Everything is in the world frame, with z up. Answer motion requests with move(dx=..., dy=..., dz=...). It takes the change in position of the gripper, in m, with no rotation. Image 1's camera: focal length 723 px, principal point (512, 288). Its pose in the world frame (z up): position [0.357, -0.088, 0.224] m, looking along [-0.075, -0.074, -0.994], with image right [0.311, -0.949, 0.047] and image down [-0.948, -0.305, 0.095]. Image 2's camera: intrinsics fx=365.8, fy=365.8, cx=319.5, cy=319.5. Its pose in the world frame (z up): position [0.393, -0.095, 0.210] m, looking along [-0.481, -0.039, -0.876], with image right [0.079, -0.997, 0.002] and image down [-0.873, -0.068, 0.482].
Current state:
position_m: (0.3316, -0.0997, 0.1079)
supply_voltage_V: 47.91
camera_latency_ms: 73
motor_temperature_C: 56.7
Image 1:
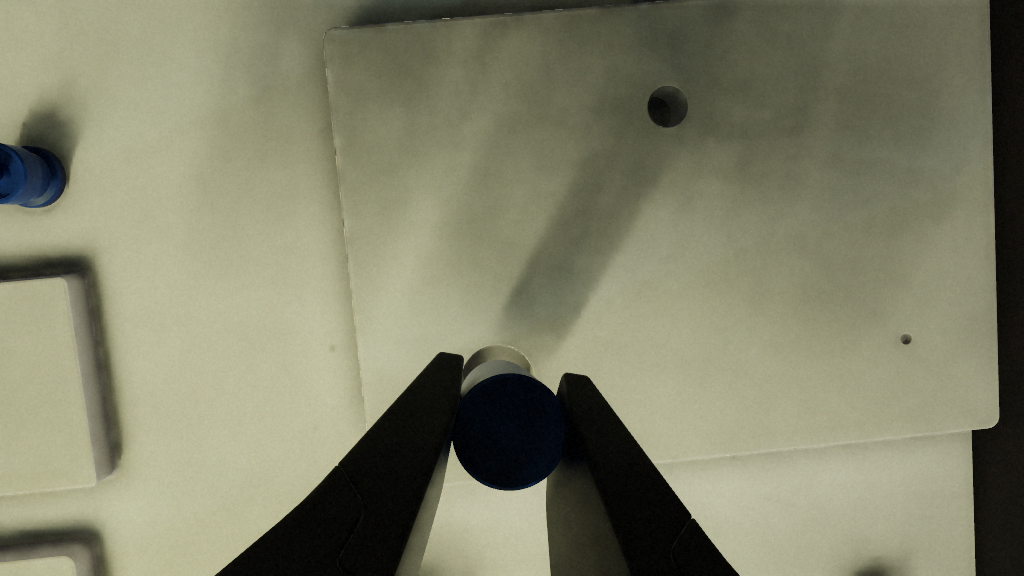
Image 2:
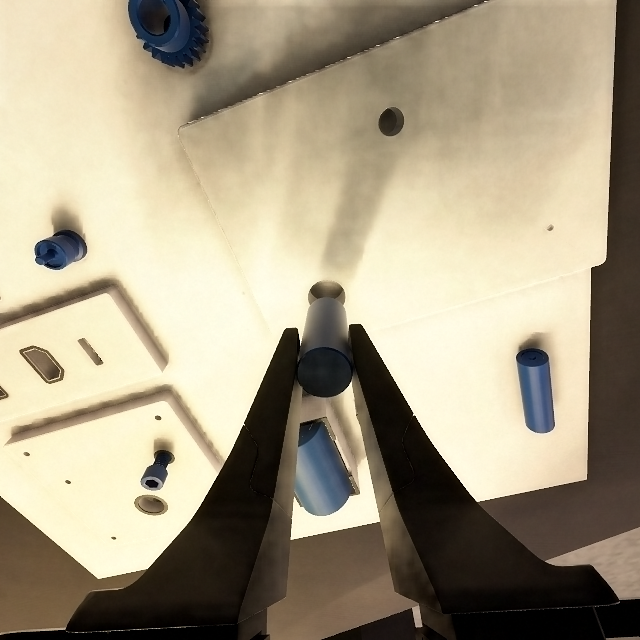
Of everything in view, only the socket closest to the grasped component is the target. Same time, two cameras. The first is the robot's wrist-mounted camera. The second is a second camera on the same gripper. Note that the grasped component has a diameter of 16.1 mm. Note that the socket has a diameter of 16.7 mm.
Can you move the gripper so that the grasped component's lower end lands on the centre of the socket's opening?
move(dx=-0.0001, dy=-0.0004, dz=-0.0176)
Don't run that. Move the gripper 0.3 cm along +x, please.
move(dx=0.0030, dy=0.0000, dz=0.0000)
